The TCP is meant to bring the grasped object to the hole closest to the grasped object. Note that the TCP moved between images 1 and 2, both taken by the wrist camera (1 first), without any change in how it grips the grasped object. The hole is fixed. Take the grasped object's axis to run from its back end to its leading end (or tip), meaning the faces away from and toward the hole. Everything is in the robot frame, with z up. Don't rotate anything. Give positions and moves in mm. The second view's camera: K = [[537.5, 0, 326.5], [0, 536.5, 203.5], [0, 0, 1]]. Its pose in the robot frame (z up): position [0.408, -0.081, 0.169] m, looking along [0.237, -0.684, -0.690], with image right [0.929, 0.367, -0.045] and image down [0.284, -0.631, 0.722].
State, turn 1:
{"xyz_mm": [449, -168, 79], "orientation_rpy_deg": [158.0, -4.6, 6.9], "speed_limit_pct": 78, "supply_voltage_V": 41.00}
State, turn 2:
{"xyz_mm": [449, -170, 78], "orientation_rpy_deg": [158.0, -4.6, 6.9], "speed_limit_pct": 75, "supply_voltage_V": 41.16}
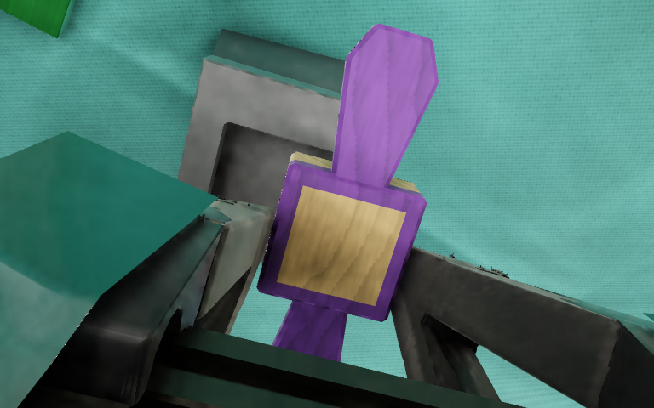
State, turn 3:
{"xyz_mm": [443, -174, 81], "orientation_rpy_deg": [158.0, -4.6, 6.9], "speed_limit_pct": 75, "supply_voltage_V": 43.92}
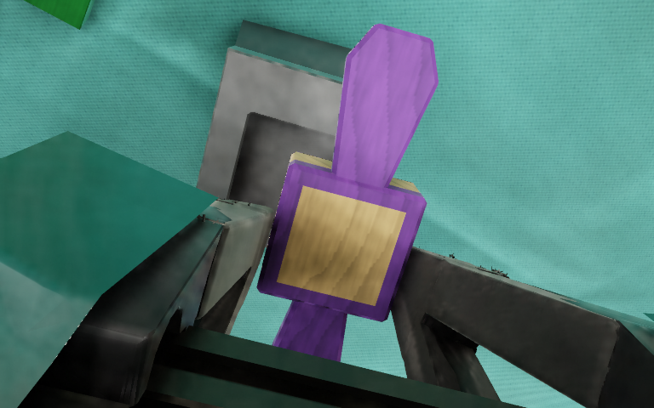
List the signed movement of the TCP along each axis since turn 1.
[-6, -6, 2]
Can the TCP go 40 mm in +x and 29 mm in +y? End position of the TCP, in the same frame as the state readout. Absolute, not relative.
[483, -145, 81]
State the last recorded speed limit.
75%
